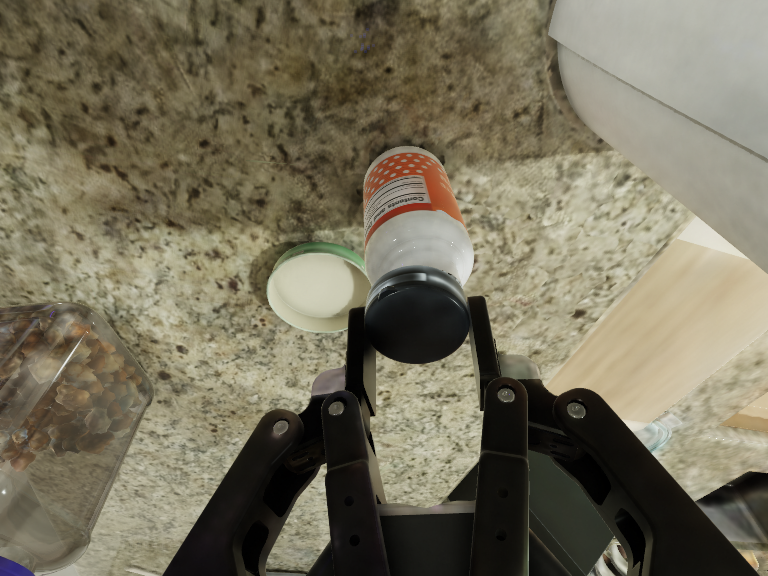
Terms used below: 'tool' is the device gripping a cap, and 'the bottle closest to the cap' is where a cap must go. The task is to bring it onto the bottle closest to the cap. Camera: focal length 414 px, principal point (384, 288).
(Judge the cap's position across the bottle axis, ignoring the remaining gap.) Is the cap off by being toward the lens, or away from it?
Toward the lens, 2 mm.
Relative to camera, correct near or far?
Far
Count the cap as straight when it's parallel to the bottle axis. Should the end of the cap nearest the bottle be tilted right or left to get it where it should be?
left
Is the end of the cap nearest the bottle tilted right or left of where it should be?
right
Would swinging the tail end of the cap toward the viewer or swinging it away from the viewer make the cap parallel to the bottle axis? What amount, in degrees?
5° away
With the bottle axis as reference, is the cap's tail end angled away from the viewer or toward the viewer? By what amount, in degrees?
5° toward
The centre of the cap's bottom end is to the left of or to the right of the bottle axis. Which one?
left
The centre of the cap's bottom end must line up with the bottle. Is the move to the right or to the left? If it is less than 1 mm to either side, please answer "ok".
right
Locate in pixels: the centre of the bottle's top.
(425, 298)
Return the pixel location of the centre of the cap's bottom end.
(415, 306)
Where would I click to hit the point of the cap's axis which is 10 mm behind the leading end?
(416, 322)
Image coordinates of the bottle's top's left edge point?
(388, 304)
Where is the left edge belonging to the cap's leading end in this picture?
(367, 311)
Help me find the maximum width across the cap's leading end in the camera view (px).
100
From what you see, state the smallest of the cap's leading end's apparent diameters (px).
77
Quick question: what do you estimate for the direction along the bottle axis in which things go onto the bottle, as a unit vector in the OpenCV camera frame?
[-0.05, -0.65, 0.76]
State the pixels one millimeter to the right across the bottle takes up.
2.4
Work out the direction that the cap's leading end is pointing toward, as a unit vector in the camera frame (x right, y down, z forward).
[0.04, -0.60, 0.80]
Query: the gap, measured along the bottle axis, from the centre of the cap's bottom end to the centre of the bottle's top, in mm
6
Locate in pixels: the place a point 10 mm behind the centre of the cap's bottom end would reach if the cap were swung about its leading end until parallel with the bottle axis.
(418, 323)
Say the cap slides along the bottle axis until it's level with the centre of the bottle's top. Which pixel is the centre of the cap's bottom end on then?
(414, 296)
